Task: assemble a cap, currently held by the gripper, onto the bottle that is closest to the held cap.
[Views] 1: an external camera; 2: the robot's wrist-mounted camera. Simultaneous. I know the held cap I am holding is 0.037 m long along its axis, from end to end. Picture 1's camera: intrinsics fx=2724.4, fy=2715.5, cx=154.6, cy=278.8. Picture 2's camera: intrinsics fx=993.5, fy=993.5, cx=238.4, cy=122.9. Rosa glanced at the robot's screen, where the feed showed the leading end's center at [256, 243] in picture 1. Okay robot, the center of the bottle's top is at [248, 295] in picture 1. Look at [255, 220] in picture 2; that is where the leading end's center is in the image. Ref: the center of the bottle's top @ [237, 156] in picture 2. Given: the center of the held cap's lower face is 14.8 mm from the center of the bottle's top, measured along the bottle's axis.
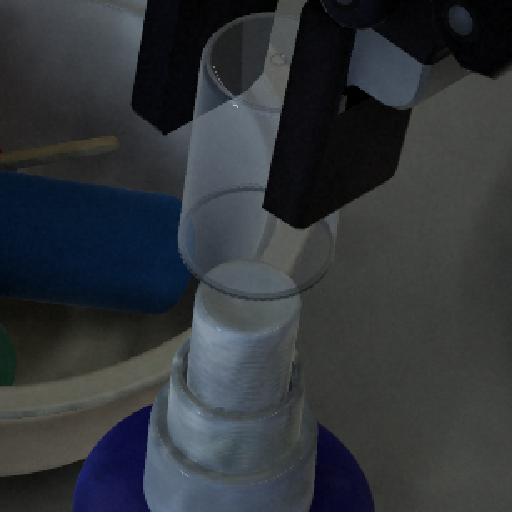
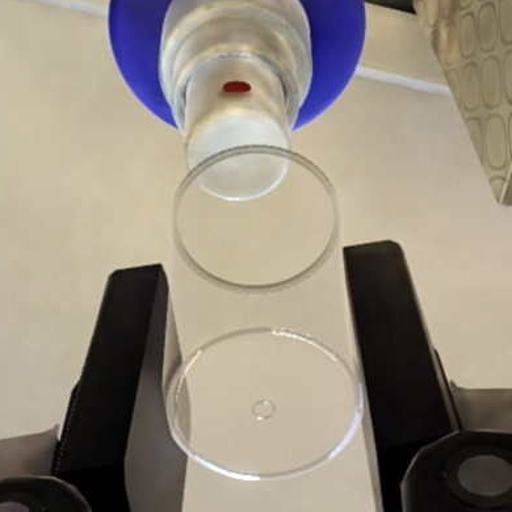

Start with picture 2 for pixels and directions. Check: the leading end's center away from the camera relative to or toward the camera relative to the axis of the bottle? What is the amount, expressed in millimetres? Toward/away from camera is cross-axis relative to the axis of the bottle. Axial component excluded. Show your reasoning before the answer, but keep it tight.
Picture 2: leading end at [255, 220], bottle at [237, 156]
Picture 1: leading end at [256, 243], bottle at [248, 295]
Let g be the gap along the axis, d the offset away from picture 2's camera, and s the offset to the right in picture 2
s ≈ 2.5 mm
In picture 2 it looks 8.6 mm out along the axis: 0.47 g + 0.88 d - 0.02 s = 8.6
In picture 1 it looks 7.8 mm out along the axis: 0.68 g - 0.5 d - 0.54 s = 7.8
Solving: g = 14.9 mm, d = 1.9 mm
So: away, 1.9 mm
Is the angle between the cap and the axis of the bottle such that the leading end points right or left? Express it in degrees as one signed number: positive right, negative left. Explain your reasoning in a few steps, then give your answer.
Leading end at [255, 220]
30 mm back along its center line: [261, 365]
If it were straight, that would be at [259, 365]
The difference has a component of 2.8 px right
At about 9.24 px/mm, that's 2.8 / 9.24 = 0.3 mm
Its rear end leans asin(0.3 / 30) = 1° that way, so its leading end points left
So: -1
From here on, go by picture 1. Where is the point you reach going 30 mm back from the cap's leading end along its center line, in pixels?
[274, 95]
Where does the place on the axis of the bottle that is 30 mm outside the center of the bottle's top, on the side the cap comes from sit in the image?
[264, 154]
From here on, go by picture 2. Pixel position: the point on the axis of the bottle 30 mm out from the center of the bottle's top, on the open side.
[236, 272]
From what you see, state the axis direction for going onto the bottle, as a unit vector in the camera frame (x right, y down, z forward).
[0.00, -0.44, 0.90]
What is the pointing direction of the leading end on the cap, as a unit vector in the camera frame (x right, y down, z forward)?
[-0.01, -0.44, 0.90]
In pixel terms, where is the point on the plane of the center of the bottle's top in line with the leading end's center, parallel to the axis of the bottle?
[254, 167]
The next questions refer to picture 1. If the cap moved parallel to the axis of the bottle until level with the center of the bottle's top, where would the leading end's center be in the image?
[248, 310]
